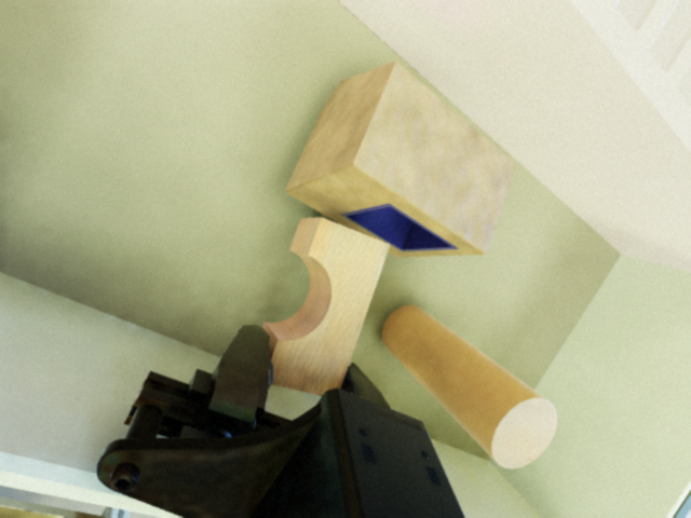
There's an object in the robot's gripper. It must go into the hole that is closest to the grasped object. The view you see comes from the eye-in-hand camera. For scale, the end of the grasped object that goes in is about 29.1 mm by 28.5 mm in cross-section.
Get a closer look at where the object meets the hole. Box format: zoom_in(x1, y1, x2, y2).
zoom_in(160, 110, 450, 400)
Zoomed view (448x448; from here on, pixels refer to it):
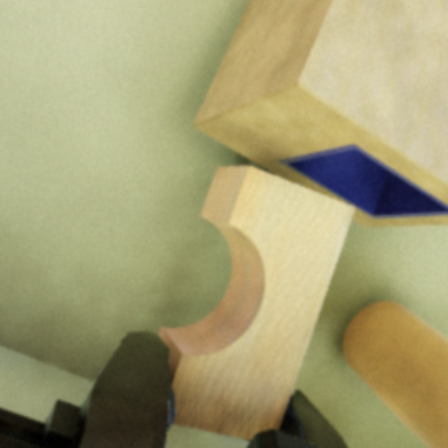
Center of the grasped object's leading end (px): (283, 185)
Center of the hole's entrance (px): (365, 186)
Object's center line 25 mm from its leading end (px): (251, 278)
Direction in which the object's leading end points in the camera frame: [0.33, -0.94, 0.04]
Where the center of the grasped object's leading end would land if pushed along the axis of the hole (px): (294, 159)
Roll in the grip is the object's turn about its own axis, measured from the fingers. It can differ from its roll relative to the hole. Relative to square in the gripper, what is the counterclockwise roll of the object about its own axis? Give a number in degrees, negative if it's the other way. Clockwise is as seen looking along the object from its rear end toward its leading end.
-2.0
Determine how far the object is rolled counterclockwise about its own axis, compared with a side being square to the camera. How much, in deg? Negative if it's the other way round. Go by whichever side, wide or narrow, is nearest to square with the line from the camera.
-19.4
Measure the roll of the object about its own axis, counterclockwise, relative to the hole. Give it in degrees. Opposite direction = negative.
6.5
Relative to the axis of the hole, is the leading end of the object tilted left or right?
Left
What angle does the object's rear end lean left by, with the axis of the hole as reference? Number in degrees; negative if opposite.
-2.6
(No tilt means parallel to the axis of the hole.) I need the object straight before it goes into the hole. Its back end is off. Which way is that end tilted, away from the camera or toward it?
Away from the camera.
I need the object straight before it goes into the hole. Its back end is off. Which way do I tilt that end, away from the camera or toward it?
Toward the camera.
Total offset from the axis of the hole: 20 mm
